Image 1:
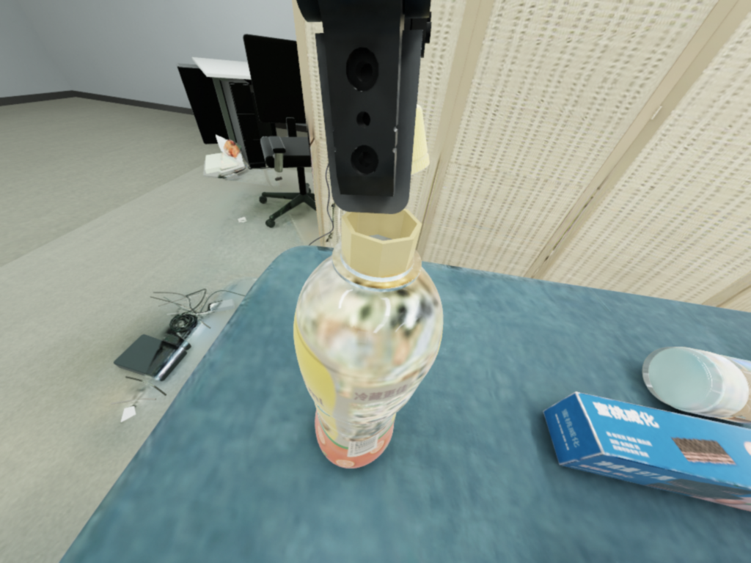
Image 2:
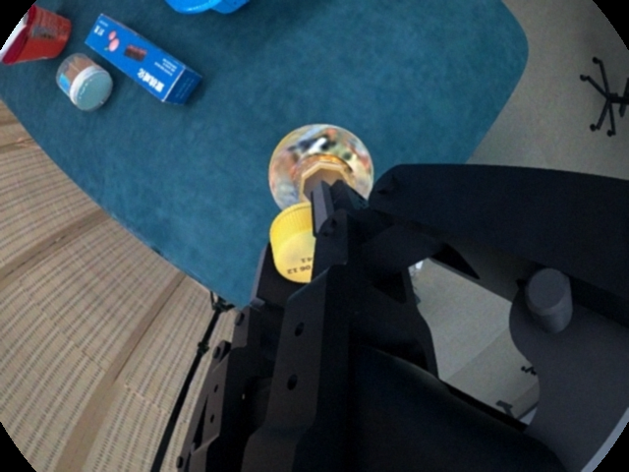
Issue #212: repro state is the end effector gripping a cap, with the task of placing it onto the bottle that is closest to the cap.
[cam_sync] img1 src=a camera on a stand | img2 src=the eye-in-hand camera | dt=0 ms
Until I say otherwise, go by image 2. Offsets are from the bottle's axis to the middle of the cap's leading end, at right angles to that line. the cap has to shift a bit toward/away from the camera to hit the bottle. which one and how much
toward, 15 mm
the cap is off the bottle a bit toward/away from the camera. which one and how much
away, 15 mm
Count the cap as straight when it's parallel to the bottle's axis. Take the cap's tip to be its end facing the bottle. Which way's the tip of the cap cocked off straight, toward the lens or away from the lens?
Toward
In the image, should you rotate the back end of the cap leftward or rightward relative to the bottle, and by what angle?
Leftward, 10°
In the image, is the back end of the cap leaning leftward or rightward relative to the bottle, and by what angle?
Rightward, 10°
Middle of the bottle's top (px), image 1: (382, 220)
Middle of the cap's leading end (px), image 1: (384, 174)
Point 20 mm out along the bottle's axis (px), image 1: (391, 151)
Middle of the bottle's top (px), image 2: (326, 192)
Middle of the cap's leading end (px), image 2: (305, 231)
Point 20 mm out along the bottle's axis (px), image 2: (330, 204)
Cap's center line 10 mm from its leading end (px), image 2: (310, 247)
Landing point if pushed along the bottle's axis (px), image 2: (305, 225)
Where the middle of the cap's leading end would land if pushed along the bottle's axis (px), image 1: (382, 195)
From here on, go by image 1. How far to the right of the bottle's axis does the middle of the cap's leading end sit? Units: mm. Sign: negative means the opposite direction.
-1
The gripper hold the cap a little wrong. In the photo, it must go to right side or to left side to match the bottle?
Right side
